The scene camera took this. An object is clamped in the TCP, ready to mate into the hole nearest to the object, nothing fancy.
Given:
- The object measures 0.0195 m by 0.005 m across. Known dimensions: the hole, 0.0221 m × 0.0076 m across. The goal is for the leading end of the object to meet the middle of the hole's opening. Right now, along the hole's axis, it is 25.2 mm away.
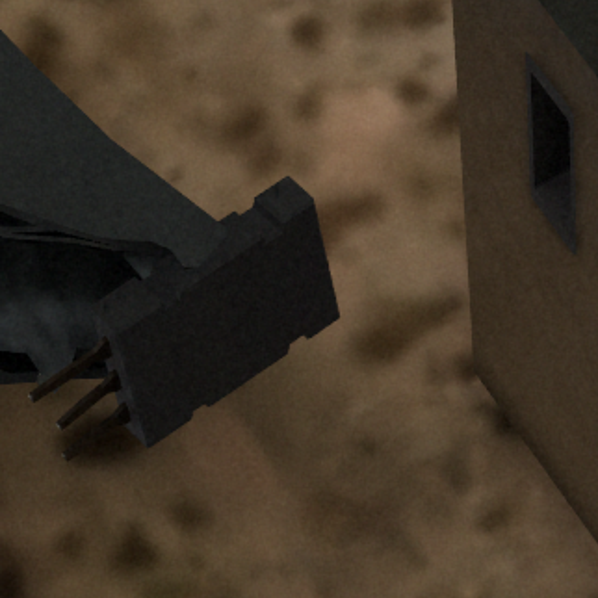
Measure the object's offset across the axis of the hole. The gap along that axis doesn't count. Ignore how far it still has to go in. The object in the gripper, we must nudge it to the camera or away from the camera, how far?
To the camera, 8.3 mm.
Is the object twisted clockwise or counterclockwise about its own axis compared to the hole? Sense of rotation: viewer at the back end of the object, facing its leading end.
Counterclockwise
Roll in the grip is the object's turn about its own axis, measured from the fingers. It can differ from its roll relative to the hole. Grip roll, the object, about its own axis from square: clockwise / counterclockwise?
Counterclockwise
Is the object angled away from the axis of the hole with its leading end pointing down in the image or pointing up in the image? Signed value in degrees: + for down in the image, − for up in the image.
-6
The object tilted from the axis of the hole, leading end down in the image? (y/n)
No
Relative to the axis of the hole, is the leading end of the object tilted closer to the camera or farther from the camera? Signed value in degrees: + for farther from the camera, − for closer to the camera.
4
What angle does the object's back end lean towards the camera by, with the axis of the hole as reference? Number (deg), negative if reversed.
4
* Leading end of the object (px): [315, 247]
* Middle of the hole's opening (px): [551, 155]
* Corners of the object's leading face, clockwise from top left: [286, 174], [315, 200], [342, 318], [314, 292]
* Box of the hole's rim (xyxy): [530, 70, 571, 238]
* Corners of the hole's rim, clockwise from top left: [530, 70], [569, 121], [571, 238], [534, 188]
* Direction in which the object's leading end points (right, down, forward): [0.76, -0.53, 0.38]
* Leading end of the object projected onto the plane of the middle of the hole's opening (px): [519, 141]
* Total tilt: 8°
